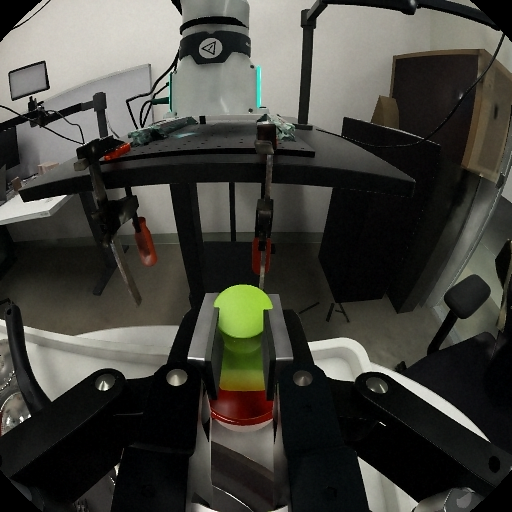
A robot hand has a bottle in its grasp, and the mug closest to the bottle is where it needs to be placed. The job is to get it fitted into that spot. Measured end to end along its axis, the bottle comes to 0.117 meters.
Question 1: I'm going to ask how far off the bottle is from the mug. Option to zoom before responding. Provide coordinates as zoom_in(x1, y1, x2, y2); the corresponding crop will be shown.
zoom_in(80, 200, 360, 480)
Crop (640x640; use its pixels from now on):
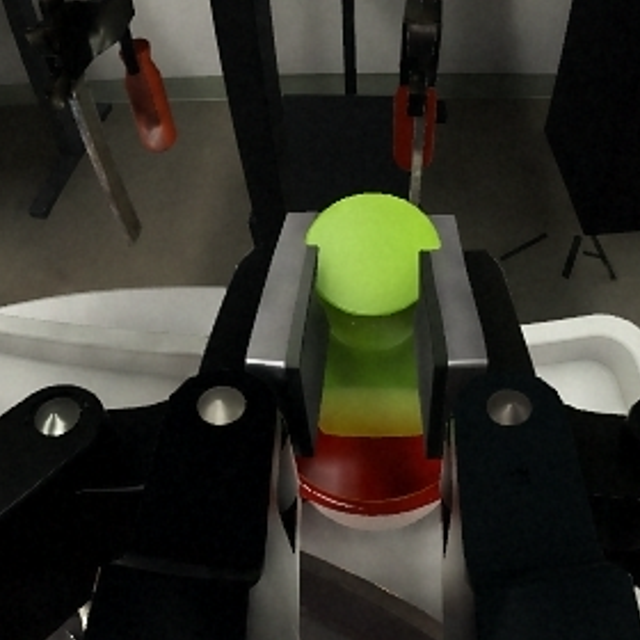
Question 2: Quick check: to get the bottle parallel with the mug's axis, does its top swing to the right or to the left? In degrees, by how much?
0.0 deg
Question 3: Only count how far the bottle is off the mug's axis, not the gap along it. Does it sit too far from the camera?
No.
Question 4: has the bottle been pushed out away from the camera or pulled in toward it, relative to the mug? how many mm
pulled in toward the camera, 4.3 mm
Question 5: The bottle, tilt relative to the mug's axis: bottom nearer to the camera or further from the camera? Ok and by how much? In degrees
11.5 deg further
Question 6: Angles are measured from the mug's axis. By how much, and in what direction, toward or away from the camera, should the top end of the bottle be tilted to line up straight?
11.5° away from the camera
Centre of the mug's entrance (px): (373, 394)
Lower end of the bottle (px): (375, 398)
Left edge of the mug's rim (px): (261, 393)
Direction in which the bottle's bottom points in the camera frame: [-0.04, 0.65, 0.76]
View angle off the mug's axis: 22.8 deg
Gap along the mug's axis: 6.2 mm
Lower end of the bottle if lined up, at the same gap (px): (373, 387)
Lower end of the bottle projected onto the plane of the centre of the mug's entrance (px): (375, 404)
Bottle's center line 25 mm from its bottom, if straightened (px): (374, 368)
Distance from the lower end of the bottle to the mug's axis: 4.3 mm
